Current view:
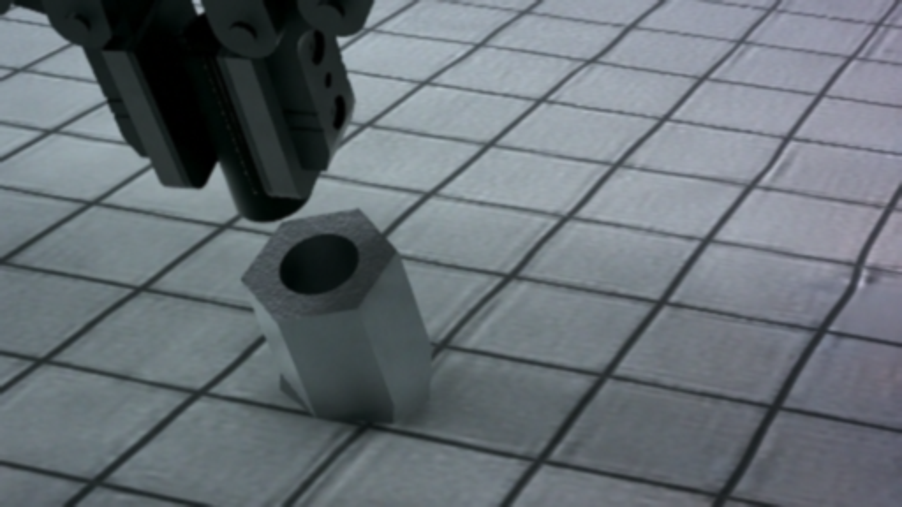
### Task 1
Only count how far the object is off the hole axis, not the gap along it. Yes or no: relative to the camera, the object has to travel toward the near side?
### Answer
No
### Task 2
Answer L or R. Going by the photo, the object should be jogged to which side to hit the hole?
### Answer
R
